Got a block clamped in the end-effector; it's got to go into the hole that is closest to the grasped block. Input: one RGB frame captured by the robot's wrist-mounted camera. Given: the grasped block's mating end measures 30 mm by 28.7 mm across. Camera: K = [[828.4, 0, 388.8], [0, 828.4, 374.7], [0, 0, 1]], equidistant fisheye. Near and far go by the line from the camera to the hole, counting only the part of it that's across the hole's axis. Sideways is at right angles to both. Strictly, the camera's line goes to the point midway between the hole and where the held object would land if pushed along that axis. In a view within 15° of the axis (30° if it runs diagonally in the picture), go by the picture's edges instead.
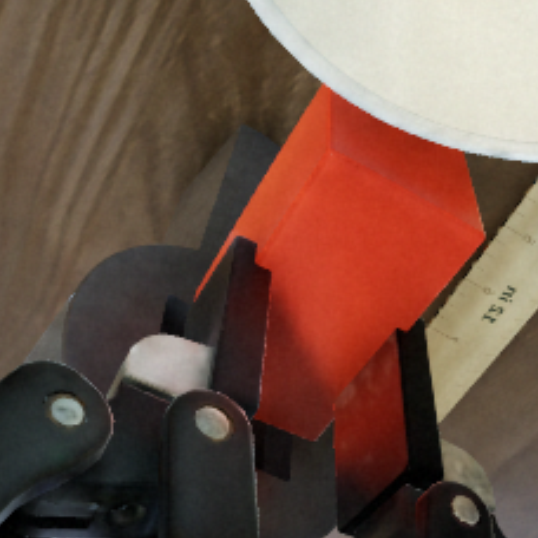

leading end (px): (252, 365)
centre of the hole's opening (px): (226, 386)
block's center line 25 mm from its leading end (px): (315, 282)
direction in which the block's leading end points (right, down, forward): [-0.56, 0.61, 0.56]
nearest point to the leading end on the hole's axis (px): (250, 365)
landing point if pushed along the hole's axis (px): (228, 387)
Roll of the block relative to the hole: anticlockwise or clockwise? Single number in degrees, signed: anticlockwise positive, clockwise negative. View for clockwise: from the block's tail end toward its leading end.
-2
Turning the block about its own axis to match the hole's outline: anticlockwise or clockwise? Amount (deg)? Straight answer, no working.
2° anticlockwise
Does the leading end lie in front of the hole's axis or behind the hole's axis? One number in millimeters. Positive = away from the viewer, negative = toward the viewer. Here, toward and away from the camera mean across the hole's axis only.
0
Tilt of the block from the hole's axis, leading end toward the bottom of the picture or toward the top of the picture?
down
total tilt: 9°
